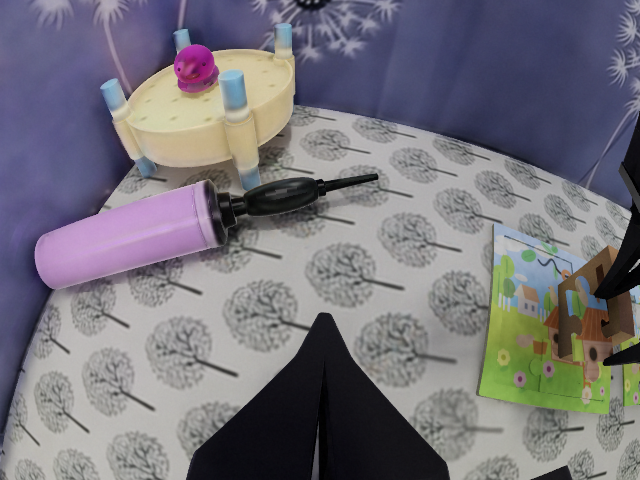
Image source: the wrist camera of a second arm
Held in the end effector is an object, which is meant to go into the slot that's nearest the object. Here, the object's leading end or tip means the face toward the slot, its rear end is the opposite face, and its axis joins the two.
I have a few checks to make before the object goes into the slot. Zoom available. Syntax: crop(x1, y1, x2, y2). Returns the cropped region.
crop(410, 200, 640, 430)
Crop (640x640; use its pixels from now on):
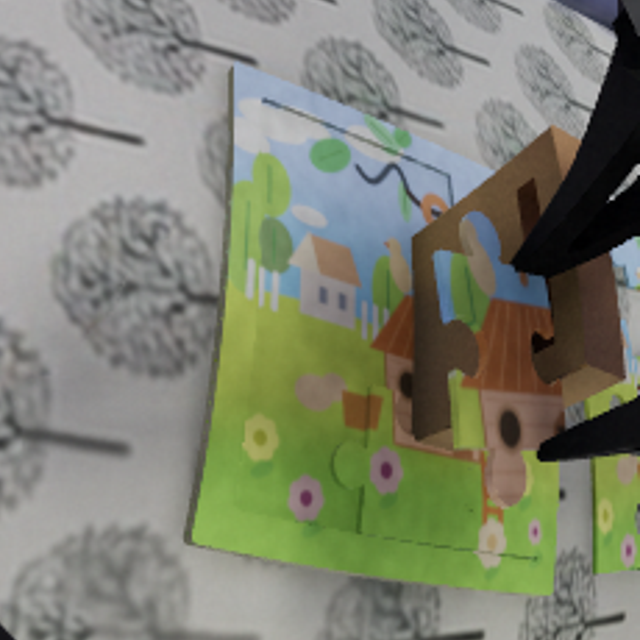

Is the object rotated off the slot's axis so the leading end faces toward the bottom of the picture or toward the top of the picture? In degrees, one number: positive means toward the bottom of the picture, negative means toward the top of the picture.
-5

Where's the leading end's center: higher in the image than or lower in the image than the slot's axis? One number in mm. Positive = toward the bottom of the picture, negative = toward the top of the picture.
19.5

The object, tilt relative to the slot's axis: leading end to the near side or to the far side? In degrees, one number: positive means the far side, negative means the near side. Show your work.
If it were straight, the object would be seen about 41° from end-on
It's seen about 35° from end-on
Its rear end leans 41 - 35 = 6° to the near side, so its leading end points to the far side
So: 6

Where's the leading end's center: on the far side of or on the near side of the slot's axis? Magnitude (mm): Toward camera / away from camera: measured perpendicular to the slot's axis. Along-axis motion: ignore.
25.4 mm to the near side

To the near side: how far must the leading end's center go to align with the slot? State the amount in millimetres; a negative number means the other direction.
-25.4
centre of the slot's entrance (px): x=536, y=262
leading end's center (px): x=555, y=359
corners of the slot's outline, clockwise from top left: x=516, y=190, x=534, y=176, x=555, y=343, x=533, y=354
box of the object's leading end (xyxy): [538, 273, 568, 451]
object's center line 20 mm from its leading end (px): x=508, y=352
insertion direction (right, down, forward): [0.93, 0.32, -0.18]
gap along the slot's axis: 6.3 mm
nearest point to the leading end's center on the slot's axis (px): x=522, y=255
